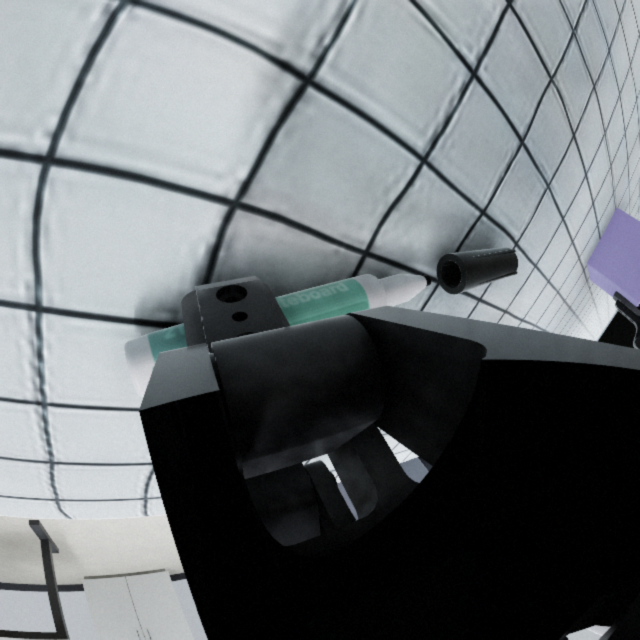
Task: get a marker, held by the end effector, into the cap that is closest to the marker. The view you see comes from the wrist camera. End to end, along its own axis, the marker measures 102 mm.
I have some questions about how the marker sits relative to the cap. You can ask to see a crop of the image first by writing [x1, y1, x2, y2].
[350, 190, 500, 340]
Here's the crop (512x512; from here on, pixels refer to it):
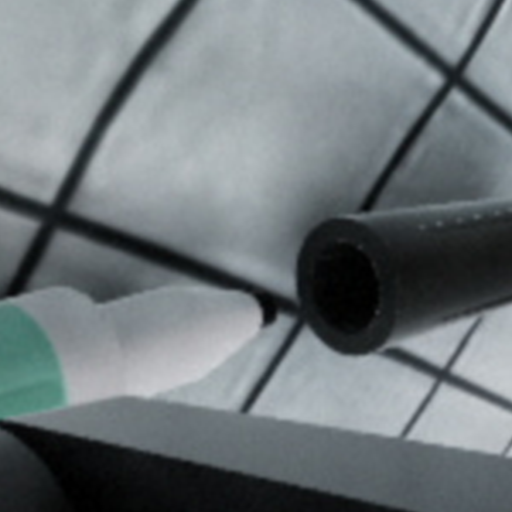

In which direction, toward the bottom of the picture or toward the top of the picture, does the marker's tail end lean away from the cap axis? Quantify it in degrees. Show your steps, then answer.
Leading end at (265, 308)
30 mm back along its center line: (53, 372)
If it were straight, that would be at (41, 361)
The difference has a component of 13.0 px toward the bottom of the picture
At about 10.62 px/mm, that's 13.0 / 10.62 = 1.2 mm
Its tail end leans asin(1.2 / 30) = 2° that way, so its leading end points toward the top of the picture
So: Down, 2°

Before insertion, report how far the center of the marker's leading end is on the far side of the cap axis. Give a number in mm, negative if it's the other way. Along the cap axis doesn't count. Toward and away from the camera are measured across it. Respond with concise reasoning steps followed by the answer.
Leading end at (265, 308), cap at (344, 287)
Gap along the axis ≈ 9.1 mm
Pushed straight in, it lands at (320, 295)
Its miss has a component of 25.3 px further from the camera
Scale that way ≈ 6.32 px/mm
Offset = 25.3 / 6.32 = 4.0 mm
So: 4.0

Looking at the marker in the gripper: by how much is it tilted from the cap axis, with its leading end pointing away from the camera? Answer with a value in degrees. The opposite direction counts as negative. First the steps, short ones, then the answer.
If it were straight, the marker would be seen about 46° from end-on
It's seen about 44° from end-on
Its tail end leans 46 - 44 = 2° nearer to the camera, so its leading end points further from the camera
So: 2
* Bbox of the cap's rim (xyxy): [311, 242, 378, 332]
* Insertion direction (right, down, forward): [0.88, -0.23, 0.40]
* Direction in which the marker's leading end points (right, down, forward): [0.85, -0.27, 0.45]
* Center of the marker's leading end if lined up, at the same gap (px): (289, 300)
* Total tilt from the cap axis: 4°
